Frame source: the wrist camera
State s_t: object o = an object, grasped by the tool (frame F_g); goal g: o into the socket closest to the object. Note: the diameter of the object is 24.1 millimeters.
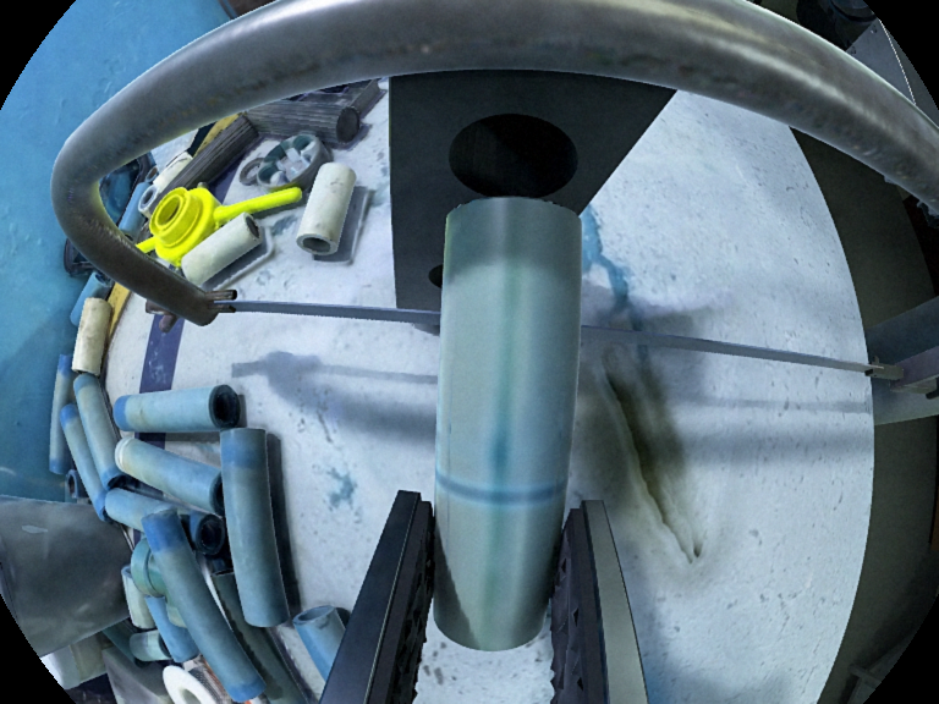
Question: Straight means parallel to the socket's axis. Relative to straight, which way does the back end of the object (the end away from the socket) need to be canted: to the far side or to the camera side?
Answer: Camera side
